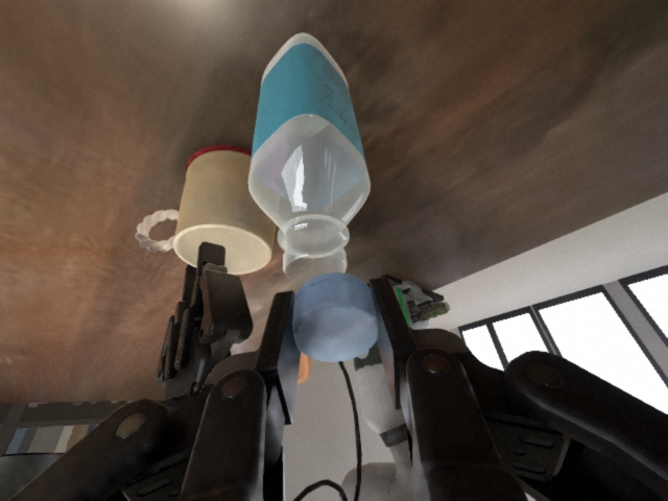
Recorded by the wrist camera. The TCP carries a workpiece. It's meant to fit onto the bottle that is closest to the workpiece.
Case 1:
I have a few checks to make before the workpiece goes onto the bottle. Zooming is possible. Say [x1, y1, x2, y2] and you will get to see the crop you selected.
[260, 220, 430, 390]
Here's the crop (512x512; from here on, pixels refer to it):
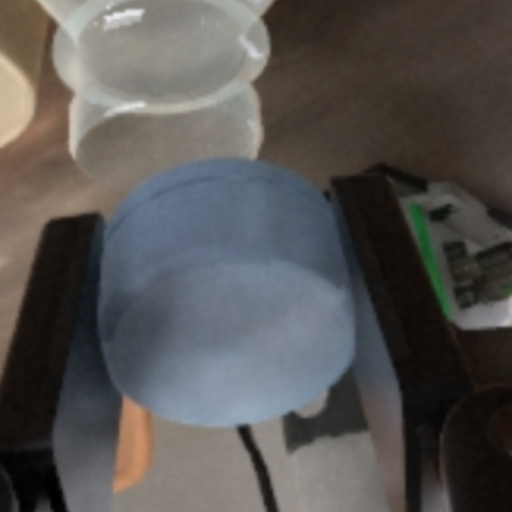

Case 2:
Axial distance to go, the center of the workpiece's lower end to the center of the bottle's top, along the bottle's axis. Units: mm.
15.2 mm

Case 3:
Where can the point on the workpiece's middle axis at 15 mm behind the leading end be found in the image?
[230, 344]

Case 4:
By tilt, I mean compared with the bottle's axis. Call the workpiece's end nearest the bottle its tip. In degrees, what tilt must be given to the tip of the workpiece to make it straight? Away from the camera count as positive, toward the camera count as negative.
-24°

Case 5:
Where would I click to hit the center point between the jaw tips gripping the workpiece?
[223, 258]

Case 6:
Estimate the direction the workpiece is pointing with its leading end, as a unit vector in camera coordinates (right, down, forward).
[-0.07, -0.54, 0.84]

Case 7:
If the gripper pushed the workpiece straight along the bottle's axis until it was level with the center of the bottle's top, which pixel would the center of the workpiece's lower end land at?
[212, 147]

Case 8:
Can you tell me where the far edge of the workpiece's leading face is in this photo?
[225, 331]

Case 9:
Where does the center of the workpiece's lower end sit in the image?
[221, 250]

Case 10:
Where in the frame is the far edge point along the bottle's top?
[172, 193]

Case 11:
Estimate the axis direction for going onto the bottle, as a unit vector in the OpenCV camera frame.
[-0.08, -0.84, 0.54]

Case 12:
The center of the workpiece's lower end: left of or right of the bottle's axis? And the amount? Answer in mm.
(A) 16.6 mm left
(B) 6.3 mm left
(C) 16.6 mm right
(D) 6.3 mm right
D

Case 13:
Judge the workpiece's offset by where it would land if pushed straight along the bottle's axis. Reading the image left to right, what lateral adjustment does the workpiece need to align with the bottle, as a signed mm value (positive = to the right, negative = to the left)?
-6.3 mm

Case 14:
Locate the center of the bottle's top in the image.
[167, 150]

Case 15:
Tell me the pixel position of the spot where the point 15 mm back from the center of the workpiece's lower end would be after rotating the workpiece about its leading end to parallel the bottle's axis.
[232, 369]
